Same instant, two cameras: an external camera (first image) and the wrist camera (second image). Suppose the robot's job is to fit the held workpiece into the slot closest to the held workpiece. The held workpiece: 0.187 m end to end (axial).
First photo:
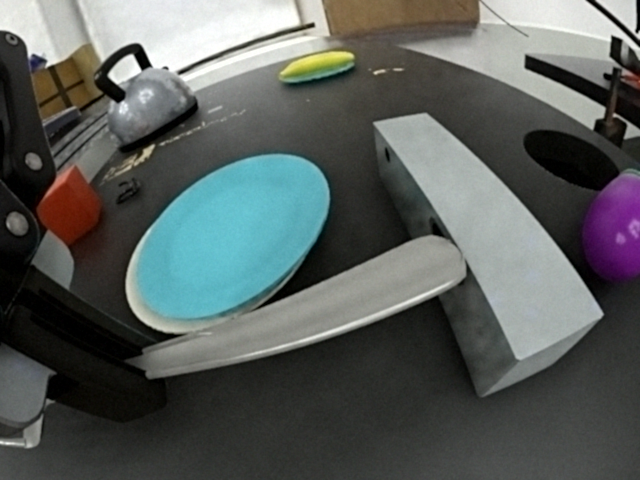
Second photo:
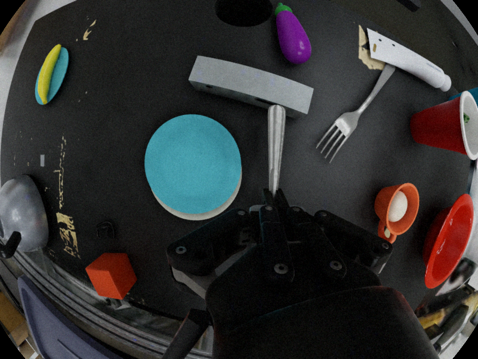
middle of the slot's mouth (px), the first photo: (445, 249)
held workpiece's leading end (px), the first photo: (456, 249)
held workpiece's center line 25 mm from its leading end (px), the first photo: (362, 294)
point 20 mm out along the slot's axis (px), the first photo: (377, 267)
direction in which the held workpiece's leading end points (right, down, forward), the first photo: [0.92, -0.36, 0.13]
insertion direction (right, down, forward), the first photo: [0.97, -0.24, -0.06]
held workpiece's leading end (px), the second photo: (277, 104)
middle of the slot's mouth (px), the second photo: (267, 102)
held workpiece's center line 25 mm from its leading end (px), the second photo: (276, 132)
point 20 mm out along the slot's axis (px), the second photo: (261, 122)
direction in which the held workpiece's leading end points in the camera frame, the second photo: [0.05, -0.99, -0.10]
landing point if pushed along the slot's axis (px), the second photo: (277, 102)
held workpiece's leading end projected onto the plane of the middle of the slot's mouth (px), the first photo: (463, 247)

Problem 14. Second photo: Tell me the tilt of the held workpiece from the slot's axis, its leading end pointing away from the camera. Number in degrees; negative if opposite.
1

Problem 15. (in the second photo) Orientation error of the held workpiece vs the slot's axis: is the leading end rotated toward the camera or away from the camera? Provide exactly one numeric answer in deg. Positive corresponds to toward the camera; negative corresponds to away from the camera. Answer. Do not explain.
-1

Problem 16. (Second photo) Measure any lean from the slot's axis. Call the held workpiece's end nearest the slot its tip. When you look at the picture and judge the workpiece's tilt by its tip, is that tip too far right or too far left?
The tip is too far left.

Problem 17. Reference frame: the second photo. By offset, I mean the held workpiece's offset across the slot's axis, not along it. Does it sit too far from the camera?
No.

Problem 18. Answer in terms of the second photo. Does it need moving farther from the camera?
Yes.
